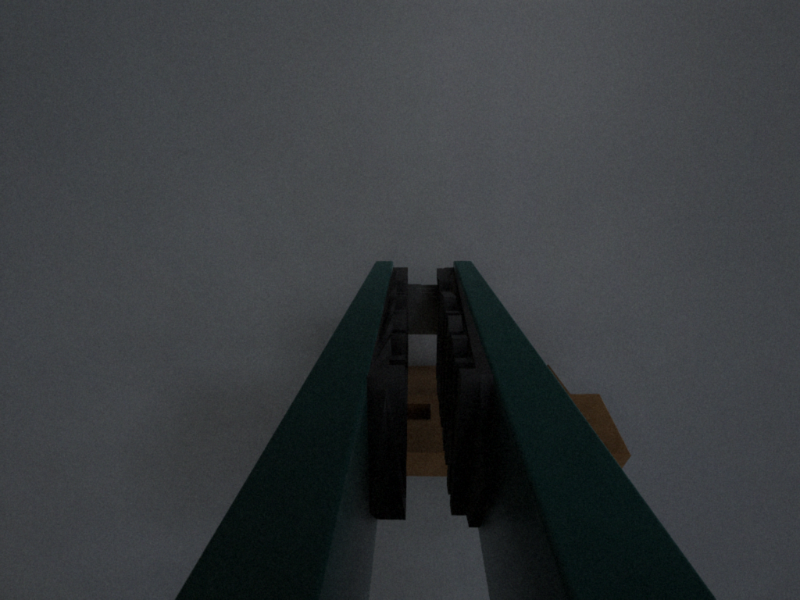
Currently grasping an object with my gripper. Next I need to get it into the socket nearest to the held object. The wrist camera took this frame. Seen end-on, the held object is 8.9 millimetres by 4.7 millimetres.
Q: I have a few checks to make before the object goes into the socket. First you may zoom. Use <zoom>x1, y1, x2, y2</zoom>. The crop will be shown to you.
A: <zoom>310, 260, 540, 490</zoom>
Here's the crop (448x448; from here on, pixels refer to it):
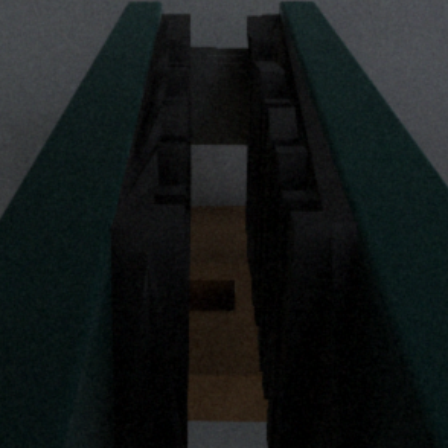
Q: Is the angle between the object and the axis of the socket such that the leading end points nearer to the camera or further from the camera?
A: Nearer
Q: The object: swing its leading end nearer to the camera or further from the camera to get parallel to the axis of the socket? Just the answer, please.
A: Further
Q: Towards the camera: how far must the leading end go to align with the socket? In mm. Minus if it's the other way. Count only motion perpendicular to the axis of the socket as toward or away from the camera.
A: 2
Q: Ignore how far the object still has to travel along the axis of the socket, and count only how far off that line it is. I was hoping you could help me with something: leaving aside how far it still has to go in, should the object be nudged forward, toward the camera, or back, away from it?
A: forward
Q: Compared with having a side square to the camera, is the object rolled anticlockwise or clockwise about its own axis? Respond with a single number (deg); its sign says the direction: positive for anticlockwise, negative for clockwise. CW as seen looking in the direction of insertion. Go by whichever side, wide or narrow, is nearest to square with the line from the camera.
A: 1
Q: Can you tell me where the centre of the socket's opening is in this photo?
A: (204, 295)
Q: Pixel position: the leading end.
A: (215, 135)
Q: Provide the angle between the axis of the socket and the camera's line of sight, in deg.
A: 34
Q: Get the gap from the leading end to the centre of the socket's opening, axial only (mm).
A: 33
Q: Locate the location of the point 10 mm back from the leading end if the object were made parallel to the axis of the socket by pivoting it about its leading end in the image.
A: (214, 76)
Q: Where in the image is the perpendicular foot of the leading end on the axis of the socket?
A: (197, 147)
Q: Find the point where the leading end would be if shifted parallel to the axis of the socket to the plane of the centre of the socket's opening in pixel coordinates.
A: (219, 283)
